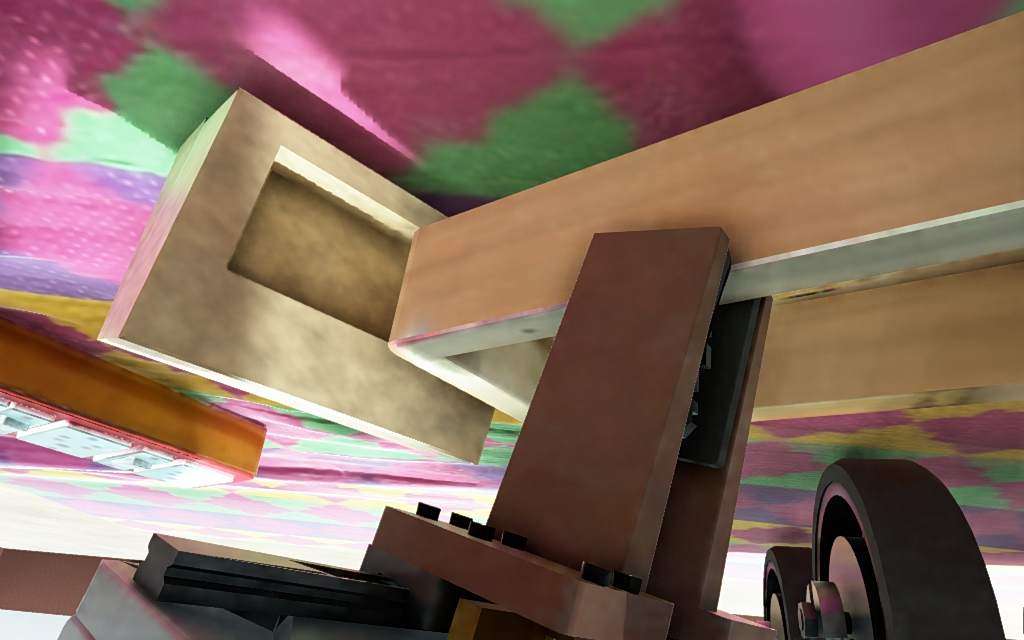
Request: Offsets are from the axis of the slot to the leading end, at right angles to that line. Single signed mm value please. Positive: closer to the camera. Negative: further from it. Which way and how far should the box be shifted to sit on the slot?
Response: 26.7
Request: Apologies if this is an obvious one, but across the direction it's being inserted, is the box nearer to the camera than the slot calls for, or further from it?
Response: further
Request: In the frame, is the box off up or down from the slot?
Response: down
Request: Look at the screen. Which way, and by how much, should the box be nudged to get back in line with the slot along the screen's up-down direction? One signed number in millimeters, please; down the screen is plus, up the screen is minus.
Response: -25.5 mm
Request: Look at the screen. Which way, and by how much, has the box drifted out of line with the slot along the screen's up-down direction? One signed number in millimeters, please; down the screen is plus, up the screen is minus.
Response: +25.5 mm
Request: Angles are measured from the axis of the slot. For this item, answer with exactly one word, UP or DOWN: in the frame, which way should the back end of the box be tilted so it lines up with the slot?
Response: DOWN
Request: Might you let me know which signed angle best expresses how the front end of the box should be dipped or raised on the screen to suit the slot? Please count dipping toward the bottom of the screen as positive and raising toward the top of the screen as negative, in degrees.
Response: -6.7°
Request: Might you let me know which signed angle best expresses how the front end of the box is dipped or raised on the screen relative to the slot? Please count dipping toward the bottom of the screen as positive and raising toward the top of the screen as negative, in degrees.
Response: +6.7°
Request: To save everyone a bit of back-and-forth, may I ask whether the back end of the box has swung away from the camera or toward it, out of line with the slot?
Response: Away
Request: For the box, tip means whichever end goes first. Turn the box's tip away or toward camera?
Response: away
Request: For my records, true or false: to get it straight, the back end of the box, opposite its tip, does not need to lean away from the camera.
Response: True
